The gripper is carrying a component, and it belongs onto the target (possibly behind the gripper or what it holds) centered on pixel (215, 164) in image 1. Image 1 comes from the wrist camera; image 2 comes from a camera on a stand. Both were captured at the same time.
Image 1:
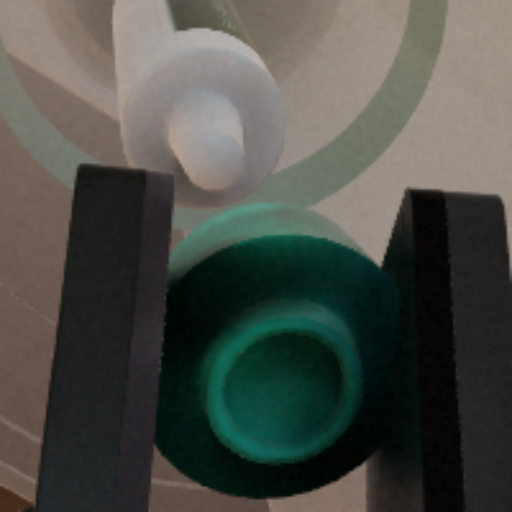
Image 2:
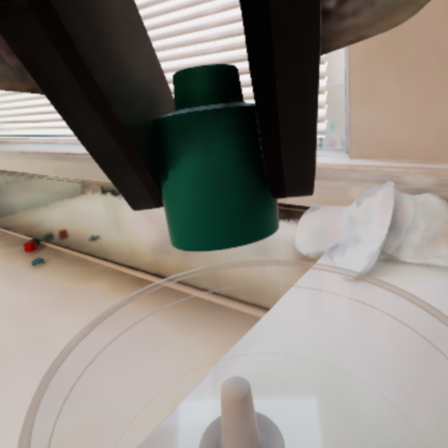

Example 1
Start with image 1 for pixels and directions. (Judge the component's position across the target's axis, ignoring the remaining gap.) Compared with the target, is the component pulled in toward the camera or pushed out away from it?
Pushed out
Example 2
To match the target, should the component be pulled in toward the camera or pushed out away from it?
Pulled in
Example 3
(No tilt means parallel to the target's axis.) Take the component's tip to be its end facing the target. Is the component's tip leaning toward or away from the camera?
It's leaning away from the camera.
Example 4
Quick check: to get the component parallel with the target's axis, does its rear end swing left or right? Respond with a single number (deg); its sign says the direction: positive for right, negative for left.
0.0
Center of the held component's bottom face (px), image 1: [259, 306]
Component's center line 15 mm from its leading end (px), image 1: [272, 349]
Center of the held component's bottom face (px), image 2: [226, 236]
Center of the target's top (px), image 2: [235, 381]
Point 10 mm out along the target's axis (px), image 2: [230, 336]
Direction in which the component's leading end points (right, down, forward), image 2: [0.12, 0.99, 0.11]
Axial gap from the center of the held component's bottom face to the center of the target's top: 32 mm
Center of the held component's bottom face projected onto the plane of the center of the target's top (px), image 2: [241, 396]
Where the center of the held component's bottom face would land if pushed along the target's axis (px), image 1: [226, 201]
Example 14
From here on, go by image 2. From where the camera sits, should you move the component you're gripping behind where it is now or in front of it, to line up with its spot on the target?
Behind
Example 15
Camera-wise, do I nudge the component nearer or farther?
farther
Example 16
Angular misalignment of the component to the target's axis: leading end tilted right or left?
Right
